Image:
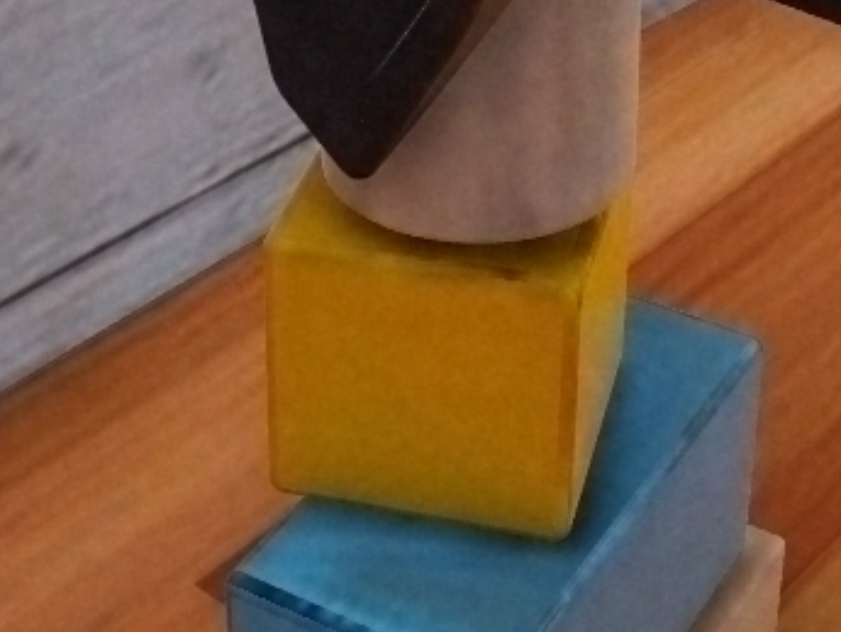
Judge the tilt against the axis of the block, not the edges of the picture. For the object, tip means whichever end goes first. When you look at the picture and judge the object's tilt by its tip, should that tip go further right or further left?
The tip should go further left.
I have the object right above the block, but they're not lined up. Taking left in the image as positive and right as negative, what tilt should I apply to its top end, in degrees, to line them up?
-2°
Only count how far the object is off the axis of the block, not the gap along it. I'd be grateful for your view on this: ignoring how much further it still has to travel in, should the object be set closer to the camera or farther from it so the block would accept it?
farther
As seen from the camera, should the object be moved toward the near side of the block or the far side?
far
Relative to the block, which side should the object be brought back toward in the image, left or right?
Left
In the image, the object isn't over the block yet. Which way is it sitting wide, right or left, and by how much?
Right, 2.0 mm
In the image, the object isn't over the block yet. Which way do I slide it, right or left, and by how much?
Left, 2.0 mm
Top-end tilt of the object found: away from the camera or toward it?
The top end is tilted 2° away from the camera.
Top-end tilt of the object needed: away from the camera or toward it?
The top end needs tilting 2° toward the camera.
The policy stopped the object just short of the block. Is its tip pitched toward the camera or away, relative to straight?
Its tip is pitched toward the camera.
